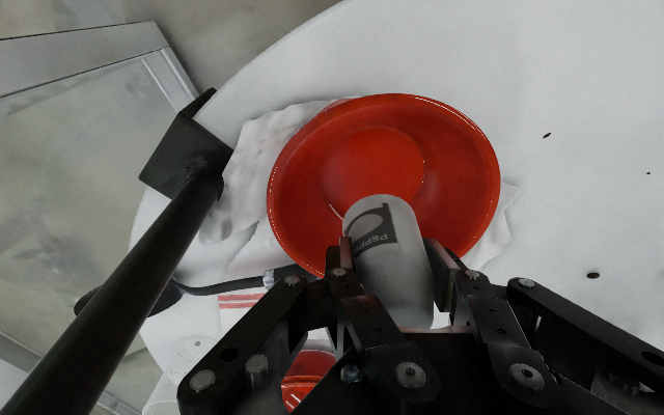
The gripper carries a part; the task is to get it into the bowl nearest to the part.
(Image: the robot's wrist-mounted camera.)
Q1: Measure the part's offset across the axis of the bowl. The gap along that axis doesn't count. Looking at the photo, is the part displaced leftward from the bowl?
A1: Yes

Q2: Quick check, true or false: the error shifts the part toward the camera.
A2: True
